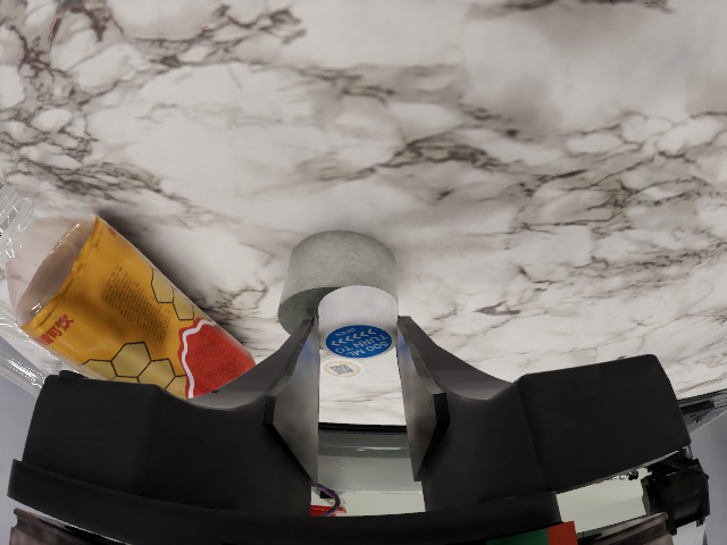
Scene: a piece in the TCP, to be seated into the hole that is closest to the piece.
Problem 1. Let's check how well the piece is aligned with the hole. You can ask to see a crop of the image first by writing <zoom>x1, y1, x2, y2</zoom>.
<zoom>250, 190, 470, 410</zoom>
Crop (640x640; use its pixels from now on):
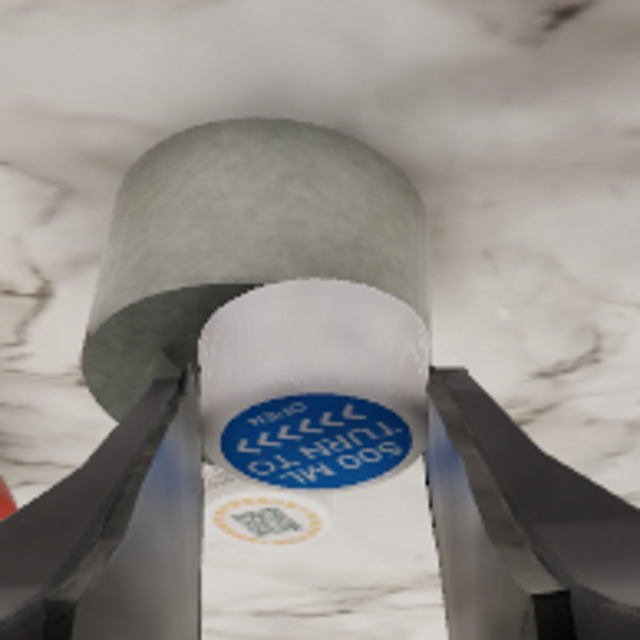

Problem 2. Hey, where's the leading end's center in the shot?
x=314, y=349

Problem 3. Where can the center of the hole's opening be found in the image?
x=254, y=390

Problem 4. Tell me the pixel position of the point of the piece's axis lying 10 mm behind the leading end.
x=315, y=412

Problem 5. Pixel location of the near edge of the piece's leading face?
x=322, y=277

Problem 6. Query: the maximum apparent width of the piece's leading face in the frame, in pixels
230 px

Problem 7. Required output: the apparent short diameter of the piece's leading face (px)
132 px

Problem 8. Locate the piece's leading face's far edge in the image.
x=306, y=410

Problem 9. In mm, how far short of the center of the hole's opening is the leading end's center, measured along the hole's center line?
2.2 mm

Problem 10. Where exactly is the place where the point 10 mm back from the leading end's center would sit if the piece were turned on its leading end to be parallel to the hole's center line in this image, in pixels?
x=310, y=412

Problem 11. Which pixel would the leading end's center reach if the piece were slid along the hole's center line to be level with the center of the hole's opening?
x=315, y=335

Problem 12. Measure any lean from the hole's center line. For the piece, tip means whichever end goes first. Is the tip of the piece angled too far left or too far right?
Too far left

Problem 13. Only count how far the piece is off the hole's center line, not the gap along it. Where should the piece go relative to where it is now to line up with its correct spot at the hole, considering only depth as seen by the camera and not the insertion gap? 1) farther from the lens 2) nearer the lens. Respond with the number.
1

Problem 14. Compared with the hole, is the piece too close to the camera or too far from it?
Too close

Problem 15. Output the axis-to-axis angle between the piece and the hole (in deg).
4°
